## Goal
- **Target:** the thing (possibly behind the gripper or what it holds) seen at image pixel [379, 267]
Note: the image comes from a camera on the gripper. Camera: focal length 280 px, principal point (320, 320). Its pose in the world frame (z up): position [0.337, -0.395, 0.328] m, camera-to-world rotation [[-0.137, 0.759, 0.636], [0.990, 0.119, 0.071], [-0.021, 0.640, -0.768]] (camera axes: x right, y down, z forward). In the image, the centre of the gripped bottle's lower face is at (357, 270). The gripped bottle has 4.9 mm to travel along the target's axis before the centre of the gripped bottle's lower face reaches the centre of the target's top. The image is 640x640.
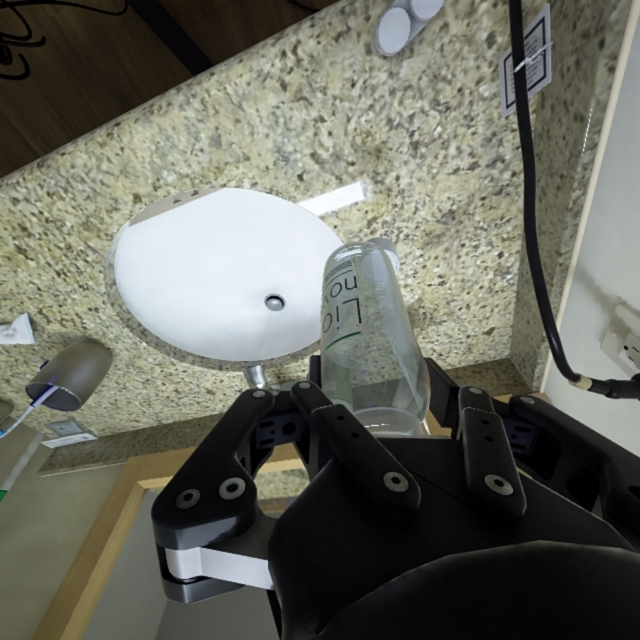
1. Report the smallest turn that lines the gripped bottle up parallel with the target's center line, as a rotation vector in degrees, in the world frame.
[1, -5, 0]

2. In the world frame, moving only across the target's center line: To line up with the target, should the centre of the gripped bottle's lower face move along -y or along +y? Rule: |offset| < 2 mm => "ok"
+y

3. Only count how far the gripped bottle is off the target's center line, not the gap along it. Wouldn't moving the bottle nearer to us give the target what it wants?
No

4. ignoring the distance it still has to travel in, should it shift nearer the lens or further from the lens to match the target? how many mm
further from the lens, 5.9 mm

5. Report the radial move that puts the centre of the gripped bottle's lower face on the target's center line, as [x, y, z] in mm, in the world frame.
[-2.4, 19.2, 0.0]

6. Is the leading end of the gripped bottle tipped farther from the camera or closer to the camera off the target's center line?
Closer

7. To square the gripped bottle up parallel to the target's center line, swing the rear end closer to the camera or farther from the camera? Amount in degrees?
5° closer

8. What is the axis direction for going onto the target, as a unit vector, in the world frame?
[0.00, 0.00, -1.00]

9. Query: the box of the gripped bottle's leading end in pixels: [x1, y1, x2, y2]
[324, 240, 390, 295]

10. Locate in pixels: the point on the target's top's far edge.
(382, 283)

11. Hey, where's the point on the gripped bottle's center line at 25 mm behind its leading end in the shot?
(359, 289)

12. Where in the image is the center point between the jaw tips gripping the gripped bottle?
(367, 367)

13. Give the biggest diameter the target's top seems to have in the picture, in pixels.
41

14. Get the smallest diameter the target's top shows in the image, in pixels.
34

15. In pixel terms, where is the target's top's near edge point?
(376, 249)

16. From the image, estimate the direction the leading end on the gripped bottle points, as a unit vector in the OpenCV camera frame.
[0.02, -0.71, 0.71]

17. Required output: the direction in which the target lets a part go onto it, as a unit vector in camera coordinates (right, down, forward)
[0.02, -0.64, 0.77]

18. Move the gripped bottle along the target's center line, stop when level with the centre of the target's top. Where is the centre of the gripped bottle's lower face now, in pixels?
(356, 267)

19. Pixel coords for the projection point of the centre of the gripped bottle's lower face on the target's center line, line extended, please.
(380, 270)
